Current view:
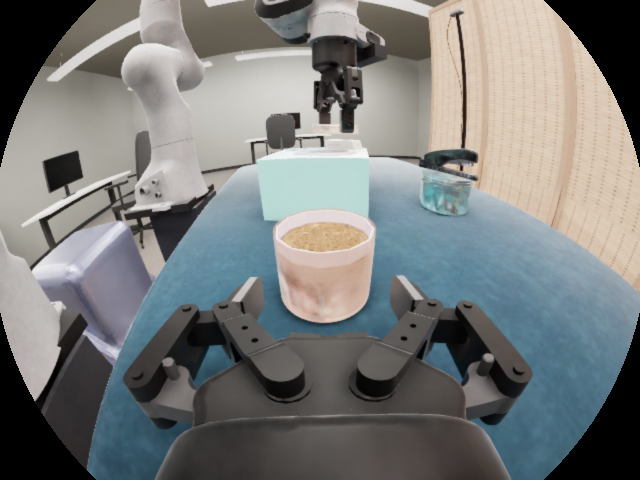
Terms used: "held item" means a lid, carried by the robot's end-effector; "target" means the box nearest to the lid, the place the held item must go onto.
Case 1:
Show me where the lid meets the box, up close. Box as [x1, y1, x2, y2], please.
[210, 10, 500, 300]
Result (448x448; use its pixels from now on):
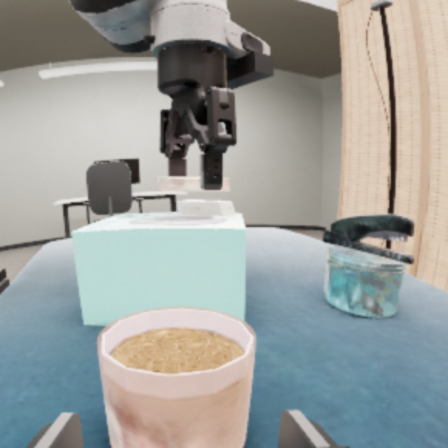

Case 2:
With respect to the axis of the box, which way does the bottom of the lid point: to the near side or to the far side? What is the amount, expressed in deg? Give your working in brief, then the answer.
If it were straight, the lid would be seen about 89° from end-on
It's seen about 89° from end-on
Its tail end leans 89 - 89 = 0°
Answer: 0°

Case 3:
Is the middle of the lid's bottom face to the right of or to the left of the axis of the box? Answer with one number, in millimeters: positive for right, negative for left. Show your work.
Bottom at (192, 190), box at (169, 217)
Gap along the axis ≈ 30.4 mm
Pushed straight on, it lands at (193, 216)
Its miss has a component of 24.0 px right
Scale that way ≈ 0.89 px/mm
Offset = 24.0 / 0.89 = 27.0 mm
Answer: 27.0
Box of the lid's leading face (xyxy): [155, 189, 229, 191]
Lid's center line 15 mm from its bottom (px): (192, 177)
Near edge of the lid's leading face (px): (194, 190)
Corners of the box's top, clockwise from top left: (70, 231), (121, 213), (241, 212), (245, 227)
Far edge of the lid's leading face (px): (191, 189)
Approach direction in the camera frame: [0.03, 0.88, 0.47]
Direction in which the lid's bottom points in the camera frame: [0.01, 0.88, 0.47]
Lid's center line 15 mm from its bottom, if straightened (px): (192, 177)
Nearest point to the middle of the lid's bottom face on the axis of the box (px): (168, 190)
